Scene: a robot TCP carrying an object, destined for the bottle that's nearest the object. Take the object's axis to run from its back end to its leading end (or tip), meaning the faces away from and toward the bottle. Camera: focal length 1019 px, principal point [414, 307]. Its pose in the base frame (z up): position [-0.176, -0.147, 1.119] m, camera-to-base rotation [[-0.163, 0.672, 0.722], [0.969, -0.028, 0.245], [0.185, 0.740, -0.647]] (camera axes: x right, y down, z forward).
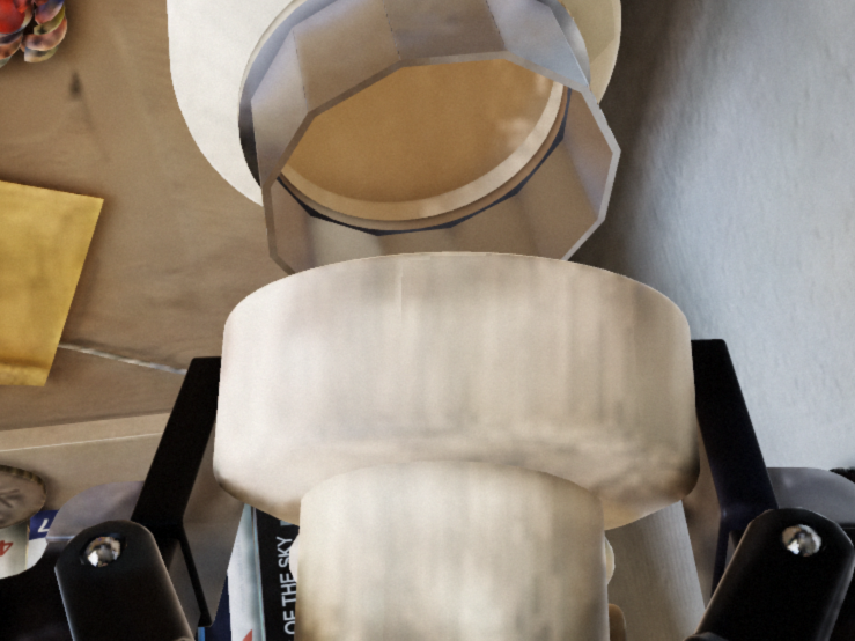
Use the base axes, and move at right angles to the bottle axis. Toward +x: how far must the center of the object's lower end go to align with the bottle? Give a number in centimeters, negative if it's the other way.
-0.07
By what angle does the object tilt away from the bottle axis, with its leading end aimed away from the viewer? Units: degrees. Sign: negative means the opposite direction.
-19
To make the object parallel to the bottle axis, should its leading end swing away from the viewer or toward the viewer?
away
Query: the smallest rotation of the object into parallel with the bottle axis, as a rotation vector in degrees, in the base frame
[-7, -22, 0]
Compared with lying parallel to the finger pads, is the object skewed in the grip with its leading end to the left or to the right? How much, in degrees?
1 deg right
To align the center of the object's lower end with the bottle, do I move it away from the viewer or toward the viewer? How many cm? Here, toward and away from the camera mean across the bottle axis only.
0.09 cm away
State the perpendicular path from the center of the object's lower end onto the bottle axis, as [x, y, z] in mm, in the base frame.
[-0.7, 4.2, 0.0]
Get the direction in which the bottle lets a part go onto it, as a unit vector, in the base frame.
[0.00, 0.00, -1.00]
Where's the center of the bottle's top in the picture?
[442, 204]
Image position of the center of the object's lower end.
[454, 339]
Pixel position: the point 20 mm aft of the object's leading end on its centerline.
[454, 467]
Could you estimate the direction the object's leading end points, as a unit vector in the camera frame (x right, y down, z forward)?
[0.01, -0.94, 0.35]
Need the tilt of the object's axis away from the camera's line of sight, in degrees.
71
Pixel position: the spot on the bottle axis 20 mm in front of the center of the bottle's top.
[467, 287]
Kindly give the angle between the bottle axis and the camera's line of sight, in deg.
45
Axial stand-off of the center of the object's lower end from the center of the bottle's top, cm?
3.03 cm
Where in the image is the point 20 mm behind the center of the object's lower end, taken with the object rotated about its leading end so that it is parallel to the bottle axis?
[484, 446]
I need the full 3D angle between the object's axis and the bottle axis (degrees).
24
